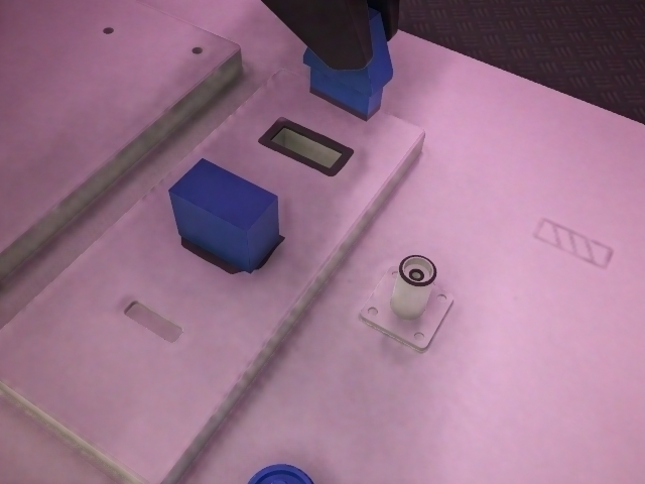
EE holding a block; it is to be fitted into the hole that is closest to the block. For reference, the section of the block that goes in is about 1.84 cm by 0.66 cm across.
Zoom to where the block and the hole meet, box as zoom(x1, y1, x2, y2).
zoom(190, 20, 400, 230)
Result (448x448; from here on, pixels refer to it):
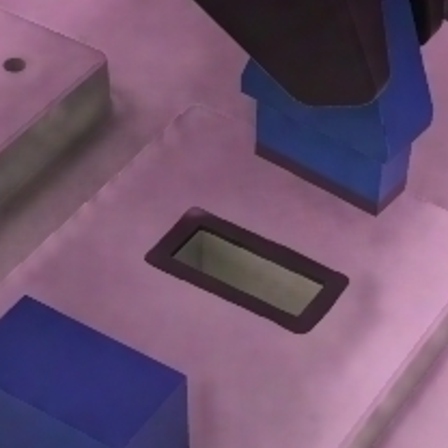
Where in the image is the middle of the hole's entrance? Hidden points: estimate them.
(247, 269)
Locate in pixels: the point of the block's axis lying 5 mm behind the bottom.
(332, 138)
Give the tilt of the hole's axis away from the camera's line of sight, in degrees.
46
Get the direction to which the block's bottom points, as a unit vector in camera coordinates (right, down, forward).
[-0.04, 0.60, 0.80]
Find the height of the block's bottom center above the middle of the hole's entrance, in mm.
11.5
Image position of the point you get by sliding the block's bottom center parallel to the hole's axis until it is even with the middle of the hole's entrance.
(322, 240)
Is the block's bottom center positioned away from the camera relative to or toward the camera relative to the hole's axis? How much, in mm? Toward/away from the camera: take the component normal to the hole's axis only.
6.2 mm away
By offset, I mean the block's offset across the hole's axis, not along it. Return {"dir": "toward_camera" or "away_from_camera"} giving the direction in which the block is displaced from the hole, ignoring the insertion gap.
{"dir": "away_from_camera"}
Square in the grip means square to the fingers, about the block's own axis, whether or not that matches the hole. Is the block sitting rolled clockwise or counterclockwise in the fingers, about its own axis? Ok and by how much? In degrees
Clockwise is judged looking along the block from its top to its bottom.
5° clockwise
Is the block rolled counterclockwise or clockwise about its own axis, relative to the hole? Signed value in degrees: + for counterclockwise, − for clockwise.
-5
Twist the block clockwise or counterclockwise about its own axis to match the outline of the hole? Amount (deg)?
5° counterclockwise
